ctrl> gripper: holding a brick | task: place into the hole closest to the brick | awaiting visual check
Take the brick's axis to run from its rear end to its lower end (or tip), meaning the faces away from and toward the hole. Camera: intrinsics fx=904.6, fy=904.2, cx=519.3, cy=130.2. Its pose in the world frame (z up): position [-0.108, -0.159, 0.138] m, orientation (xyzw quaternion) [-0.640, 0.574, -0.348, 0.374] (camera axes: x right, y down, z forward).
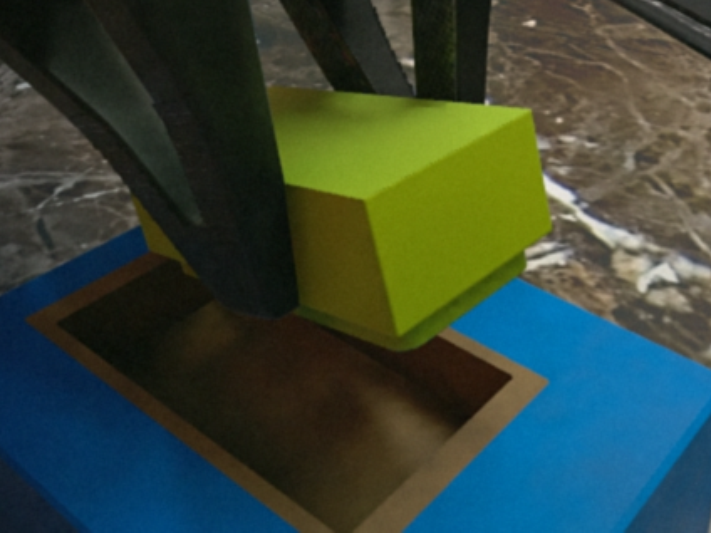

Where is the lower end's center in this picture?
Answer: [344, 268]

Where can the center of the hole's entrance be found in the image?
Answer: [277, 349]

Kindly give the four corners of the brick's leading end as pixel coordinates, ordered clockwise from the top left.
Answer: [177, 272], [302, 208], [536, 264], [407, 358]

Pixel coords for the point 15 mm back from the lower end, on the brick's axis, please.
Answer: [321, 182]

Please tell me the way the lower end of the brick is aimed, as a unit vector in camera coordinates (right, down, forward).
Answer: [0.17, 0.93, 0.32]

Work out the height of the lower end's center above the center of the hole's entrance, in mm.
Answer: 12.8

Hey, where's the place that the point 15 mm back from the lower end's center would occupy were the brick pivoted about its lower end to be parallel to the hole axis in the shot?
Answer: [336, 188]

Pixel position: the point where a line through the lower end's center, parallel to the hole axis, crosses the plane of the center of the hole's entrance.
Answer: [350, 330]

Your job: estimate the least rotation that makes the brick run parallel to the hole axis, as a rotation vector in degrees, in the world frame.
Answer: [12, -9, 0]

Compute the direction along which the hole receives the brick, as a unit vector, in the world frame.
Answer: [0.00, 0.00, -1.00]

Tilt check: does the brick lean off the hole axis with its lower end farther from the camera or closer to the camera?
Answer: Closer

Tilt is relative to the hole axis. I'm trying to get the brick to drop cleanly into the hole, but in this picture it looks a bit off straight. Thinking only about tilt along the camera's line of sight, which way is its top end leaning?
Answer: Away from the camera

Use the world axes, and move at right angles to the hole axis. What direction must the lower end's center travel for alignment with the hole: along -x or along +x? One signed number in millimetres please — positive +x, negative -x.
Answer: -5.6

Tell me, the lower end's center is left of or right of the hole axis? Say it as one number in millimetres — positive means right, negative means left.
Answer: 11.8

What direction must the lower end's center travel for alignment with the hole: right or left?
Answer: Left

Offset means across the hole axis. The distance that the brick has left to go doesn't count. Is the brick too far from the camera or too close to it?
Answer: Too far from the camera, by 1.4 mm.

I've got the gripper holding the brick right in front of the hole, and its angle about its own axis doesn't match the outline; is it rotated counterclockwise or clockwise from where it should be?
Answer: It's rotated 3° clockwise from where it should be.

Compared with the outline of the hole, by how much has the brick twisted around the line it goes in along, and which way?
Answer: Clockwise, 3°.

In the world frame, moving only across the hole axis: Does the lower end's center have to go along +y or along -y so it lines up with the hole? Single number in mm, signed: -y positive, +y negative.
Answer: -10.5

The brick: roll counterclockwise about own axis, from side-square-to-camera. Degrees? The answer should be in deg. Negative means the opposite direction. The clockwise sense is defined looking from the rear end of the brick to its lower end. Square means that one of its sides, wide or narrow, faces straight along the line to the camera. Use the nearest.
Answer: 33

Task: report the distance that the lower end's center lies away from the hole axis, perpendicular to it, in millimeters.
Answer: 11.9
